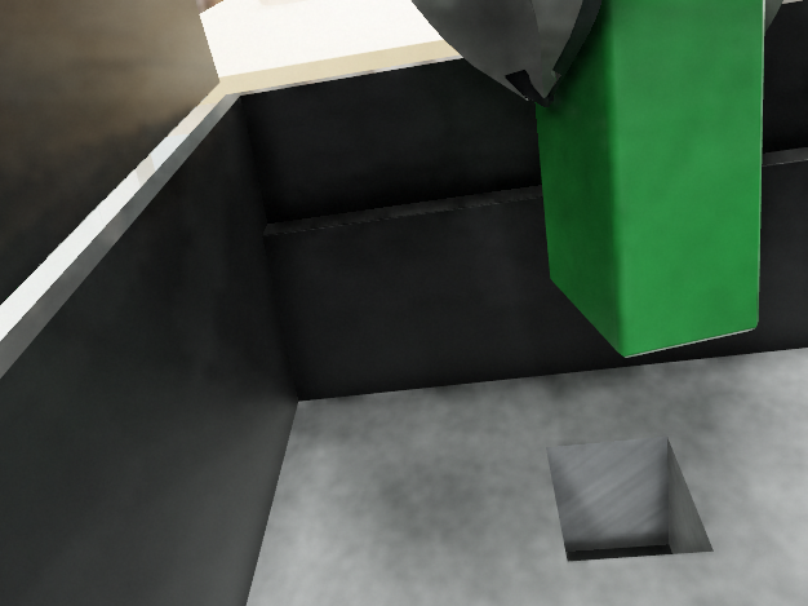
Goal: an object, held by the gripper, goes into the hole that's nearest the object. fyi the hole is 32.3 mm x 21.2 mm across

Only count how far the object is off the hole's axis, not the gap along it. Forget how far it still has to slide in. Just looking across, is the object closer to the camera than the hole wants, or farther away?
closer
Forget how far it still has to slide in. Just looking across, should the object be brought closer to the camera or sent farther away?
farther away
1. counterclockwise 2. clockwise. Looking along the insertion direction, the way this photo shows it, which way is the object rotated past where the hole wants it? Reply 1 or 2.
1
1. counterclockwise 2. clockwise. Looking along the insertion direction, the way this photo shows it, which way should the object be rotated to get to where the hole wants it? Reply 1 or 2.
2
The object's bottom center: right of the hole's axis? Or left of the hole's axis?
right
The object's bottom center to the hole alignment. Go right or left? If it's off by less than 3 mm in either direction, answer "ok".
left
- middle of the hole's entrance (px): (621, 494)
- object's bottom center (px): (645, 305)
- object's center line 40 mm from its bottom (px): (634, 18)
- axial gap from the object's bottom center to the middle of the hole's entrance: 34.5 mm
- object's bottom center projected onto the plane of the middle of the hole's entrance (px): (650, 499)
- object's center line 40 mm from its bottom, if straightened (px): (637, 17)
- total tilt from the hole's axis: 1 degree
